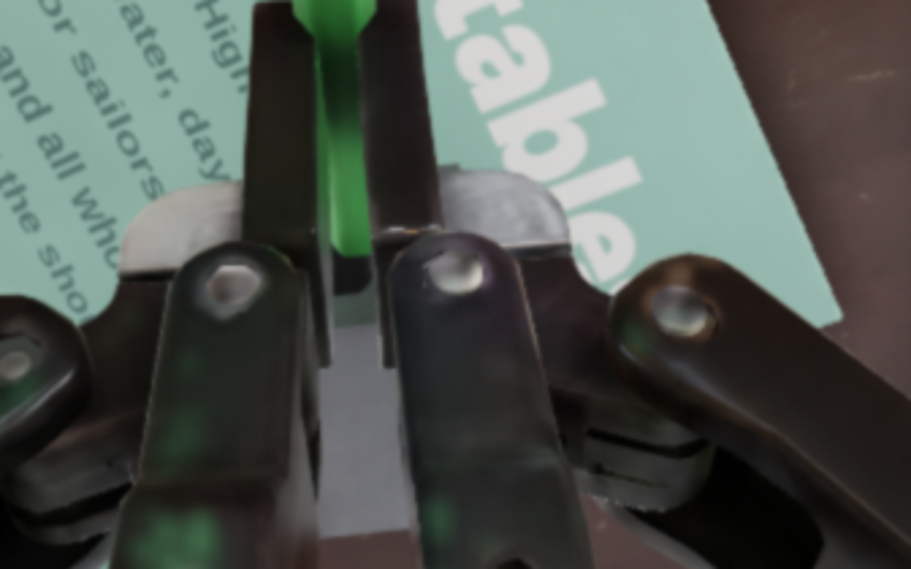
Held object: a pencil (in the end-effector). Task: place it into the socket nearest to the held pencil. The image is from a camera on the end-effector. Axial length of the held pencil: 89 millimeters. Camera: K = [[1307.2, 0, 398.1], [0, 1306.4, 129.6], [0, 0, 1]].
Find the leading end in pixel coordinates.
(357, 231)

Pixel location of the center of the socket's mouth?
(339, 267)

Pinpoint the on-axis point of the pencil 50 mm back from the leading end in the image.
(335, 17)

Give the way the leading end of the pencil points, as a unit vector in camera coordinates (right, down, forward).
[0.02, 0.54, 0.84]

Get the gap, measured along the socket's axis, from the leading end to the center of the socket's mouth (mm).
4.4 mm

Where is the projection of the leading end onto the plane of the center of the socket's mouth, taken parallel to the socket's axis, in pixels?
(361, 253)

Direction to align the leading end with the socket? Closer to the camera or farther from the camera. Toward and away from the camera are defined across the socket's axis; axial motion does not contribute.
closer

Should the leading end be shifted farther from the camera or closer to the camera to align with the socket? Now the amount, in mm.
closer, 1.8 mm

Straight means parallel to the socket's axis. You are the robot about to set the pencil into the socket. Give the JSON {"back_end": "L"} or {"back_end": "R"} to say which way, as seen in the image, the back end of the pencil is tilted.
{"back_end": "R"}

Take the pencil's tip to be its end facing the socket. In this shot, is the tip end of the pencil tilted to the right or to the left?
It's tilted to the left.

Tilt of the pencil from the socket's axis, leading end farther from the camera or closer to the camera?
farther

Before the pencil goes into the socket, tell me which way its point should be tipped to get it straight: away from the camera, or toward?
Toward

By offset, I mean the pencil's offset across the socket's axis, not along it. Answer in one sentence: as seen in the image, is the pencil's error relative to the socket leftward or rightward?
Its error is rightward.

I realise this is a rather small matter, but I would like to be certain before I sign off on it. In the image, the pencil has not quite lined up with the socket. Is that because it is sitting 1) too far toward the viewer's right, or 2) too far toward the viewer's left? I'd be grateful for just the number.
1
